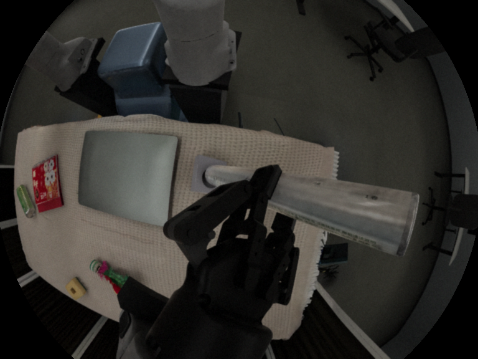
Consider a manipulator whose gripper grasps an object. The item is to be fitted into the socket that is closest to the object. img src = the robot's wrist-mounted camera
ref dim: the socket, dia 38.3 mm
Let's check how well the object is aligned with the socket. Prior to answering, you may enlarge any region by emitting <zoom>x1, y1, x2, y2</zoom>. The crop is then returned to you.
<zoom>170, 130, 270, 230</zoom>
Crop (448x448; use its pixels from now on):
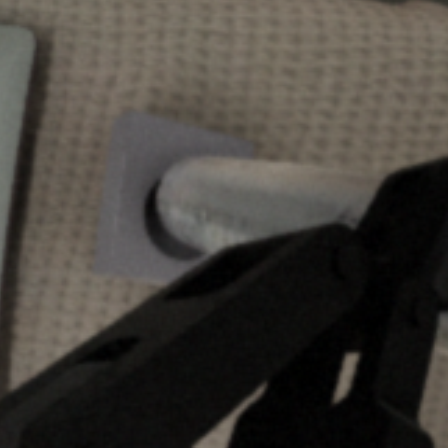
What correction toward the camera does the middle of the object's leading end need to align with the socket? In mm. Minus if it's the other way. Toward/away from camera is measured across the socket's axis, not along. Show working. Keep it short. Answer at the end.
Leading end at (196, 199), socket at (184, 216)
Gap along the axis ≈ 8.4 mm
Pushed straight in, it lands at (188, 202)
Its miss has a component of 7.4 px away from the camera
Scale that way ≈ 2.04 px/mm
Offset = 7.4 / 2.04 = 3.6 mm
Final answer: 3.6
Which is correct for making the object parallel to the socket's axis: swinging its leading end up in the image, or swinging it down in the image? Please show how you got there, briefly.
Leading end at (196, 199)
50 mm back along its center line: (244, 212)
If it were straight, that would be at (258, 181)
The difference has a component of 26.3 px down in the image
At about 2.74 px/mm, that's 26.3 / 2.74 = 9.6 mm
Its back end leans asin(9.6 / 50) = 11° that way, so its leading end points up in the image
Final answer: down
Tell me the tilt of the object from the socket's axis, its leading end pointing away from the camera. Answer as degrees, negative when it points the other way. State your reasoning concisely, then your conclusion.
Leading end at (196, 199)
50 mm back along its center line: (244, 212)
If it were straight, that would be at (258, 181)
The difference has a component of 18.8 px toward the camera
At about 2.3 px/mm, that's 18.8 / 2.3 = 8.2 mm
Its back end leans asin(8.2 / 50) = 9° that way, so its leading end points away from the camera
Final answer: 9
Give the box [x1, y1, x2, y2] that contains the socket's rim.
[143, 172, 222, 260]
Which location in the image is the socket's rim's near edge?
(145, 227)
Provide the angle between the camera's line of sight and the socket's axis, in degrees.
27 degrees
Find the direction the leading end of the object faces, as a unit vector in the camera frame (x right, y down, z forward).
[-0.49, -0.12, 0.87]
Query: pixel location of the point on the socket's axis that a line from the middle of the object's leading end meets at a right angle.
(193, 214)
